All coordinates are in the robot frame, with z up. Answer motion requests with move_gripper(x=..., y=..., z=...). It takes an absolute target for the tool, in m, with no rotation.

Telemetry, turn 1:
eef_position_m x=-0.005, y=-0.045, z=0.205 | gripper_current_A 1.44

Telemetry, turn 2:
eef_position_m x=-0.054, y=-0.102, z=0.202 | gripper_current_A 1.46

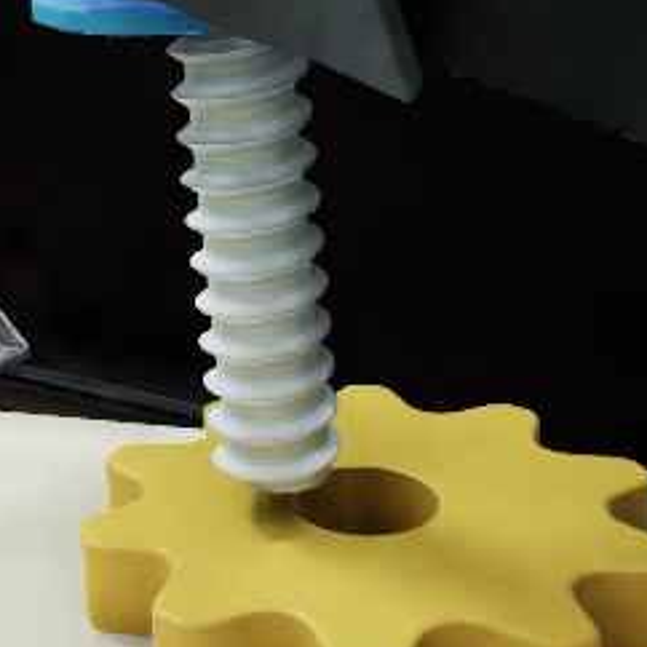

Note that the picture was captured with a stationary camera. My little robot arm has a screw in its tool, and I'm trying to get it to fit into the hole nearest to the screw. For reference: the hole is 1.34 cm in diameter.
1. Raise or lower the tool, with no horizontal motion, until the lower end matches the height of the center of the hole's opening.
move_gripper(x=-0.054, y=-0.102, z=0.198)
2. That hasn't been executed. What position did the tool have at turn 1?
x=-0.005, y=-0.045, z=0.205
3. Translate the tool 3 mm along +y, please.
move_gripper(x=-0.054, y=-0.099, z=0.202)
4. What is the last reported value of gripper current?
1.46 A
